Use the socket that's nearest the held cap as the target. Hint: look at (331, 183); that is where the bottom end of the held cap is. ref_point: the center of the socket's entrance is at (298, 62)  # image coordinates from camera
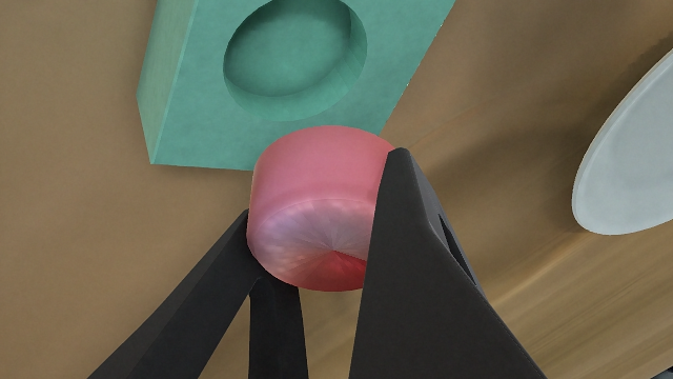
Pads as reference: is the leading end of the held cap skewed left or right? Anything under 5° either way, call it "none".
none

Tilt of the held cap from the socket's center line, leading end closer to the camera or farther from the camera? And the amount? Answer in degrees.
Farther, 7°

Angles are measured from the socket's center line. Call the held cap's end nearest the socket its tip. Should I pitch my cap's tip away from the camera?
No.

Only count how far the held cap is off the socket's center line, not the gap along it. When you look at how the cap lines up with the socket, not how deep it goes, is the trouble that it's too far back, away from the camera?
Yes

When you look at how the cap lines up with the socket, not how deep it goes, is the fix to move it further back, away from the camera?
No

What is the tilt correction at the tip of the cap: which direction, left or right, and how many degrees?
Left, 18°

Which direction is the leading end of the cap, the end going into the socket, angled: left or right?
right

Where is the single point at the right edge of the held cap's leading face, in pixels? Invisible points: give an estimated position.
(407, 163)

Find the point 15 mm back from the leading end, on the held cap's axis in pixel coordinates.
(332, 241)

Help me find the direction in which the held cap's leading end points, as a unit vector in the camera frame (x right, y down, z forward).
[-0.02, -0.74, 0.67]

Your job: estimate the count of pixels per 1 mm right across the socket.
4.4

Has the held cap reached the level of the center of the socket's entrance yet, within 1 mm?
No

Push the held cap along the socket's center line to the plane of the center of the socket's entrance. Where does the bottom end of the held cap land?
(290, 101)

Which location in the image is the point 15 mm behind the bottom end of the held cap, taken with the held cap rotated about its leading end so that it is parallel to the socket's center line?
(358, 238)

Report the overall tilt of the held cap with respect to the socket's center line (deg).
20°
